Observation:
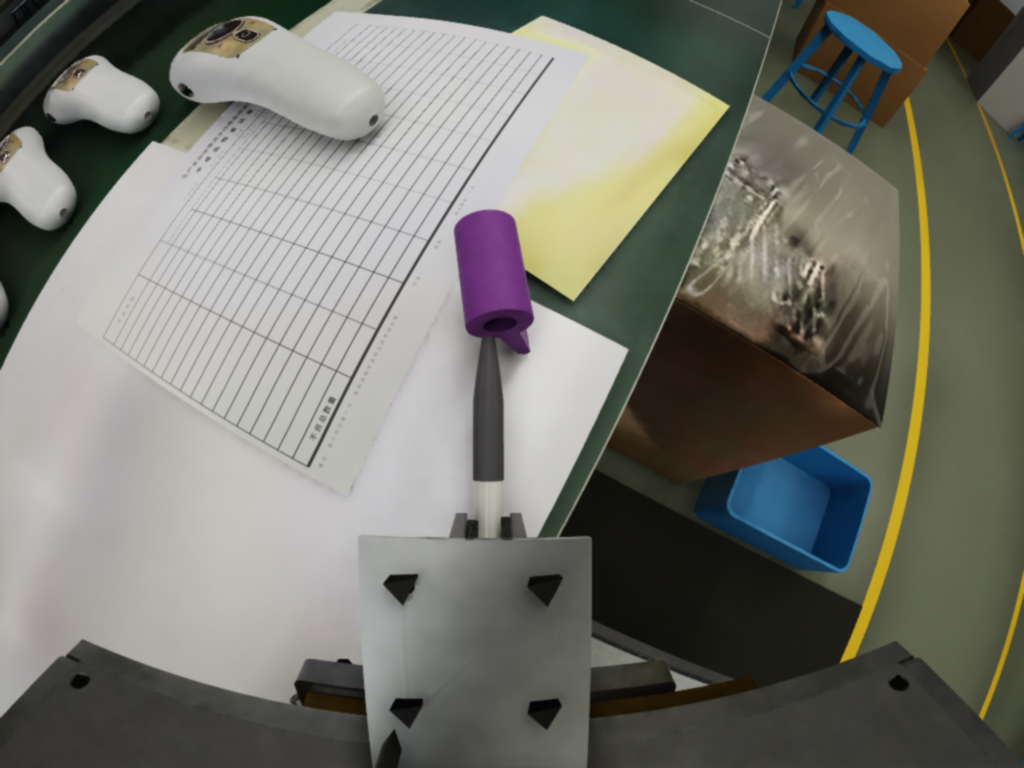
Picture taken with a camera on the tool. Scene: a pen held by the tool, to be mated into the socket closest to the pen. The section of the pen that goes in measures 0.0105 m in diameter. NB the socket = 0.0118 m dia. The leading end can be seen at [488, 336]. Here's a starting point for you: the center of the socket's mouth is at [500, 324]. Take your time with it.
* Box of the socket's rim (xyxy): [483, 317, 517, 331]
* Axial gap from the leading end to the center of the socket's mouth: 3 mm
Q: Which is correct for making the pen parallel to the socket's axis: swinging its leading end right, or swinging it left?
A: Left
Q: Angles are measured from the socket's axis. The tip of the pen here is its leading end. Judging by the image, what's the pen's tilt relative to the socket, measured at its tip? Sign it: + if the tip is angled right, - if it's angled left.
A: 9°
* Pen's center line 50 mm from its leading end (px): [488, 482]
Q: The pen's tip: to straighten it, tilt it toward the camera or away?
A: Away, by 12°.
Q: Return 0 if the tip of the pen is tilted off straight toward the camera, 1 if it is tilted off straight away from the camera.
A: 0
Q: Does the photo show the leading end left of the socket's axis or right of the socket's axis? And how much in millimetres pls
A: Left, 5 mm
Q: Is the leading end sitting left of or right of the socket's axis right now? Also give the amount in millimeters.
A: Left, 5 mm
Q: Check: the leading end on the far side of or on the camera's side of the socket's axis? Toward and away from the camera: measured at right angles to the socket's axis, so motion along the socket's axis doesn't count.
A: Far side
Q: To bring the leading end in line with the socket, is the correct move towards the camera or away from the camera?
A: Towards
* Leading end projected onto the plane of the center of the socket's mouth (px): [487, 328]
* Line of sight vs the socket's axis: 66°
